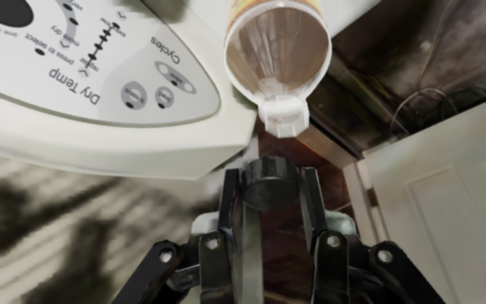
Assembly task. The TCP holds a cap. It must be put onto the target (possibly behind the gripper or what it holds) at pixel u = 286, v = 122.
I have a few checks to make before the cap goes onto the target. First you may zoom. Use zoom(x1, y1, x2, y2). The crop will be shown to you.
zoom(200, 110, 350, 260)
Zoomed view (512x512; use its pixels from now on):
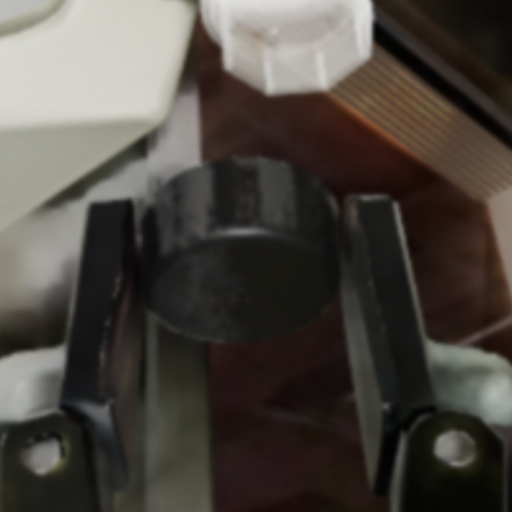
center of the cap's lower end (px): [238, 220]
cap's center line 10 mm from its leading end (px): [241, 275]
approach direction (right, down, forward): [0.00, -0.76, 0.65]
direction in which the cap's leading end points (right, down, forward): [0.01, -0.75, 0.66]
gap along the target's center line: 23.4 mm
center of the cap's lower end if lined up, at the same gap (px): [311, 159]
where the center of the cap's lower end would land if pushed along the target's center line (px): [230, 106]
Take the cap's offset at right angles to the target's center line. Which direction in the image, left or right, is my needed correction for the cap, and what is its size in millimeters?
Right, 11.5 mm
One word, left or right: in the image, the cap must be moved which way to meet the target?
right
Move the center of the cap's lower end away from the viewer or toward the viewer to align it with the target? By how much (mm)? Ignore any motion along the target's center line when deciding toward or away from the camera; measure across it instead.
toward, 12.9 mm
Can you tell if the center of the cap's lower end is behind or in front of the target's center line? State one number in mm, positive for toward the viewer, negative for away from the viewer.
-12.9
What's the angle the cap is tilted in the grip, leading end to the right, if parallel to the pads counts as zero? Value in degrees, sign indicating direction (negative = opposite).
-1.2
